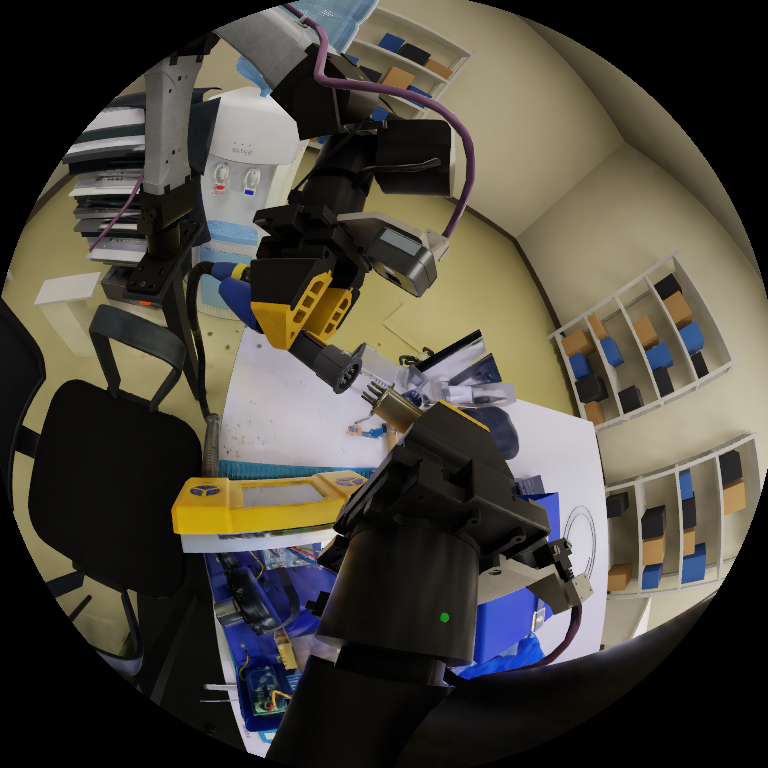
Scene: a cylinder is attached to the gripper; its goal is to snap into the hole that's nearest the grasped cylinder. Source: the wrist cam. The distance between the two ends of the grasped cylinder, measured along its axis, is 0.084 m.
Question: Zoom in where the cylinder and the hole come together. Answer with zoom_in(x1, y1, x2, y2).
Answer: zoom_in(310, 330, 430, 450)
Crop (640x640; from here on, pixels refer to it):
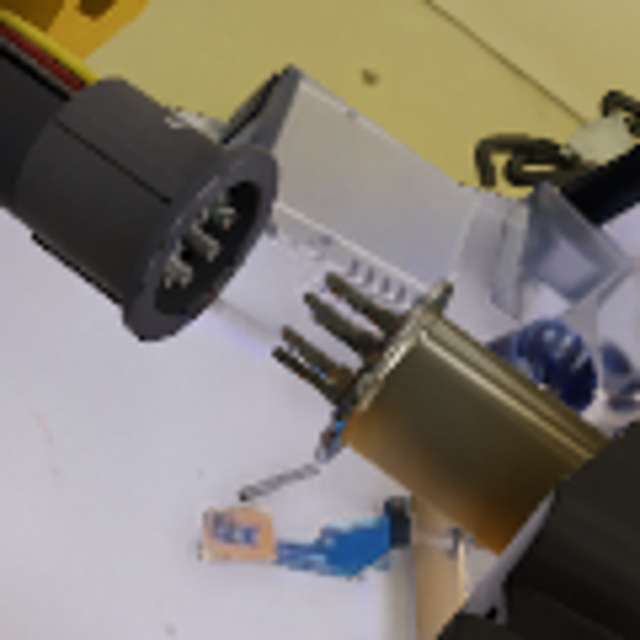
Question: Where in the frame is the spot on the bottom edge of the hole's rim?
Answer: [162, 315]
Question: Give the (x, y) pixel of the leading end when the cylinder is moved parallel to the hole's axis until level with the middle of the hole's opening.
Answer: [215, 249]
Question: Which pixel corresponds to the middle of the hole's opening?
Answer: [209, 250]
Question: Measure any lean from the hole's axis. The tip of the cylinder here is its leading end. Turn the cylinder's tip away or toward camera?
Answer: away
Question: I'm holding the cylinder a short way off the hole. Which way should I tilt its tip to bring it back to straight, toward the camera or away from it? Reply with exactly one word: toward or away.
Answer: away
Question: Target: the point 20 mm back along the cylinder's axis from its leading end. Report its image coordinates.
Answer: [426, 403]
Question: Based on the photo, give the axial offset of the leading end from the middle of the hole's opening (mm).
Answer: 15
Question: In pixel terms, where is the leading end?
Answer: [302, 312]
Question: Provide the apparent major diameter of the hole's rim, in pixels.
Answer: 162
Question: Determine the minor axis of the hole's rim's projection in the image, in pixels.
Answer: 54
